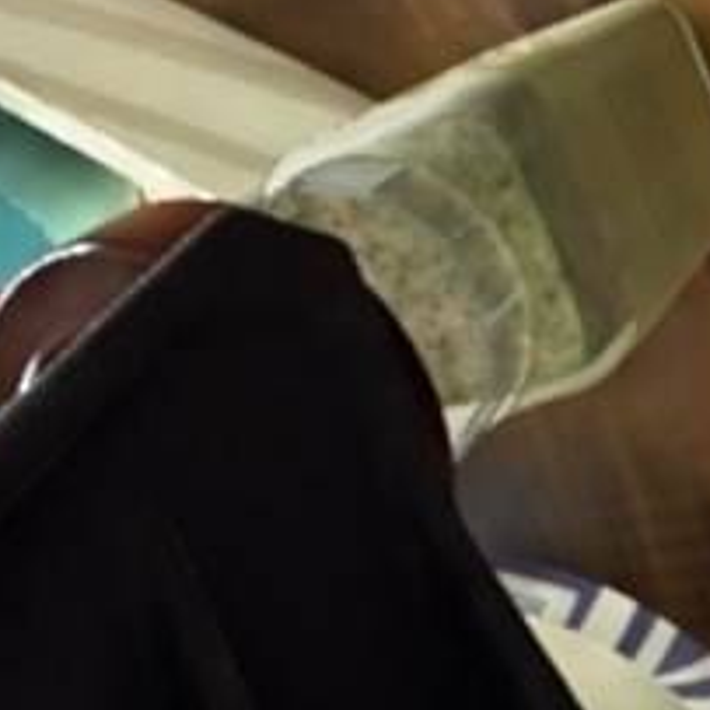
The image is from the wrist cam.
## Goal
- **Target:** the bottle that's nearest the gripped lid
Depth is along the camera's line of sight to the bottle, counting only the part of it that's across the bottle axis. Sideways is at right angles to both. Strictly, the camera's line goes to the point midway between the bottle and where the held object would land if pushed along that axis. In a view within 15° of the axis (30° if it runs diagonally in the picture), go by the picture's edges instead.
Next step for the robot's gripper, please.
Move the gripped lid 9.9 mm away from the viewer. Then push it straight on.
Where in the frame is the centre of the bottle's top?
(343, 338)
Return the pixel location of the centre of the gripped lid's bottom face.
(236, 427)
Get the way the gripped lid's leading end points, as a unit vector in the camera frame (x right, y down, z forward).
[0.58, -0.45, 0.68]
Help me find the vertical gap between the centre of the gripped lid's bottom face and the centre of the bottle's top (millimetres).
33.8 mm
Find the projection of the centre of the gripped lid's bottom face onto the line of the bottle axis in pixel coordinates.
(175, 468)
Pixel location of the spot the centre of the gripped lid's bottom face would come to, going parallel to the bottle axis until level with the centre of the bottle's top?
(400, 298)
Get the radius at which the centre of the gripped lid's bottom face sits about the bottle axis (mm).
9.9 mm
